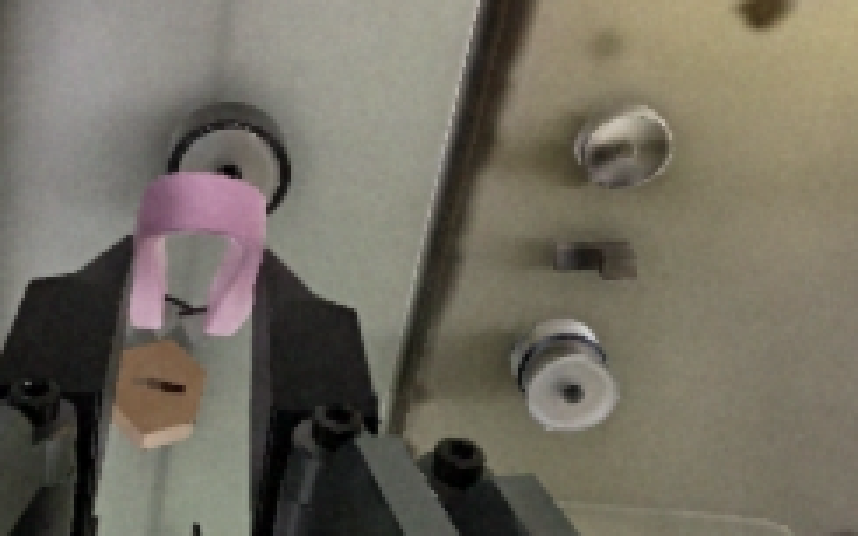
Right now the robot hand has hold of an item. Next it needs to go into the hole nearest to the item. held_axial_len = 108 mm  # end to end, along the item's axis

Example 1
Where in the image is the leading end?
(178, 341)
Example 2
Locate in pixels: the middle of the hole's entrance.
(158, 385)
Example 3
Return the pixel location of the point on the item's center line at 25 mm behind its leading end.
(183, 319)
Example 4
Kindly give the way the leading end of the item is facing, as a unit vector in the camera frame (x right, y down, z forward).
[-0.14, 0.40, 0.90]
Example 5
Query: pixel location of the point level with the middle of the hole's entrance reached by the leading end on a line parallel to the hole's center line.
(167, 389)
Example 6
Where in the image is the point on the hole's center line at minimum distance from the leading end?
(168, 336)
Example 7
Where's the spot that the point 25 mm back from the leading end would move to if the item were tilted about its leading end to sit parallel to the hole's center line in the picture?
(187, 298)
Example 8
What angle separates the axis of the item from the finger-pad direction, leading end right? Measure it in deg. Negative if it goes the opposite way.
-1
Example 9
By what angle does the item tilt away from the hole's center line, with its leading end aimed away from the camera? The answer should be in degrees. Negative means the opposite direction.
+11
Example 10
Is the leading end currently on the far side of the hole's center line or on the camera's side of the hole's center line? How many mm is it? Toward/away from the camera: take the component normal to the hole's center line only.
0.6 mm to the camera's side
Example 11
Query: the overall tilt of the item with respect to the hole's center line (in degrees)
11
